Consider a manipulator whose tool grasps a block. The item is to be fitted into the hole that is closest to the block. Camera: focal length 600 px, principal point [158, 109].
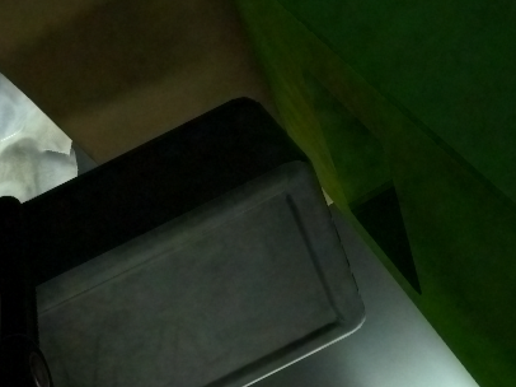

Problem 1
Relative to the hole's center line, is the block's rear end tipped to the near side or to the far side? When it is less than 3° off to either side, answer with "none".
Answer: none

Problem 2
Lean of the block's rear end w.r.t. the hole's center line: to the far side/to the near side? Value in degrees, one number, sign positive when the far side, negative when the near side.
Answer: -2

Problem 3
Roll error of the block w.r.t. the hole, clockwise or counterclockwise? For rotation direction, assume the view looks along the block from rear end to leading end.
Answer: Counterclockwise

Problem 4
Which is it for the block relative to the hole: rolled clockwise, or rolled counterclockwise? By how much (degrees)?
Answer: Counterclockwise, 7°

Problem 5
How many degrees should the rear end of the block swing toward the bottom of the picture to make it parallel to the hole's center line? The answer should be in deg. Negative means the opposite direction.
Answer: 3

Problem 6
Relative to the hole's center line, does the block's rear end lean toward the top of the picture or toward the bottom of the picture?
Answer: Up

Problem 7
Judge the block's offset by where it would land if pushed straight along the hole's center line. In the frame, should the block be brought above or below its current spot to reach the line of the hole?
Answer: Below

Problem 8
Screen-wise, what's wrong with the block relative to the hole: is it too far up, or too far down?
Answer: It's too far up on the screen.

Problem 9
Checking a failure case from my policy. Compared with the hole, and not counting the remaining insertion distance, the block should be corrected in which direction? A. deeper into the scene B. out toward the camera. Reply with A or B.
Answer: A

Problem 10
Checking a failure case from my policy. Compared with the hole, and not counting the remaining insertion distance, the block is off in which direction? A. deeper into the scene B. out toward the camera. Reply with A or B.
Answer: B
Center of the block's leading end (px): [317, 207]
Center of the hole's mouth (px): [363, 185]
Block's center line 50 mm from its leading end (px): [101, 316]
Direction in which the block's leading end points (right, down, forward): [0.89, -0.45, 0.01]
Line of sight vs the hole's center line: 78°
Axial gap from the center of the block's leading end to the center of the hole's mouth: 11.6 mm
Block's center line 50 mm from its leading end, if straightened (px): [109, 326]
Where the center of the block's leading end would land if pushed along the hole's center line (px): [365, 179]
